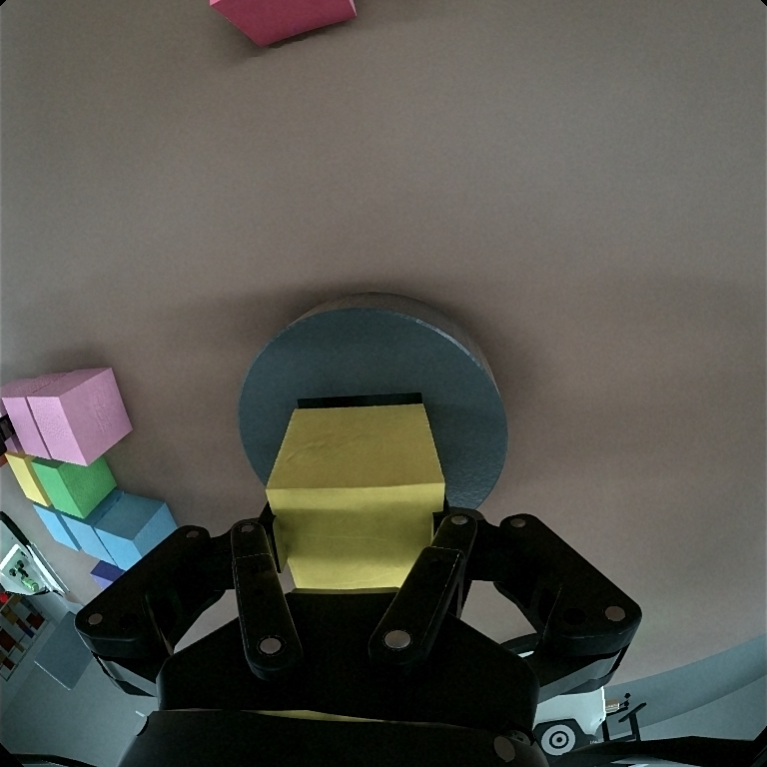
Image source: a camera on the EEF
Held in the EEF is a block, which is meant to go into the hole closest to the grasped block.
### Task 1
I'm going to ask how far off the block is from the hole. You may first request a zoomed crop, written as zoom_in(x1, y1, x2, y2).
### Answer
zoom_in(280, 300, 560, 580)
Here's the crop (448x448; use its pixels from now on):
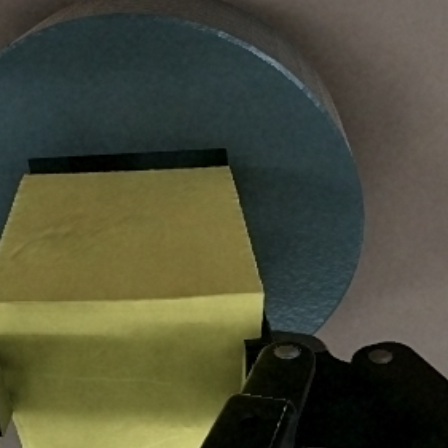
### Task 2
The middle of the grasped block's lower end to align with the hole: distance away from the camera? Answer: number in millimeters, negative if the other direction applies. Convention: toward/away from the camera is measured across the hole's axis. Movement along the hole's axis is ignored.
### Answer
0.1
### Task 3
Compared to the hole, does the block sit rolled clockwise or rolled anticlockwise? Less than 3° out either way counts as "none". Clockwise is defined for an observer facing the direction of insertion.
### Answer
clockwise
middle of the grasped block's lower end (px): [131, 252]
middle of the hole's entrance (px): [136, 238]
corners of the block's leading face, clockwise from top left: [22, 174], [230, 164], [226, 316], [50, 322]
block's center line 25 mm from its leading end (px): [129, 303]
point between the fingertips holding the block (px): [132, 320]
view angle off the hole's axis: 36°
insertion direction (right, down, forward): [0.13, -0.40, 0.91]
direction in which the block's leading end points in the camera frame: [-0.03, -0.42, 0.91]
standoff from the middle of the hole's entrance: 8.3 mm
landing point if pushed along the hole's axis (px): [136, 238]
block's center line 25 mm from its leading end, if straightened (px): [115, 301]
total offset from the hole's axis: 0.1 mm
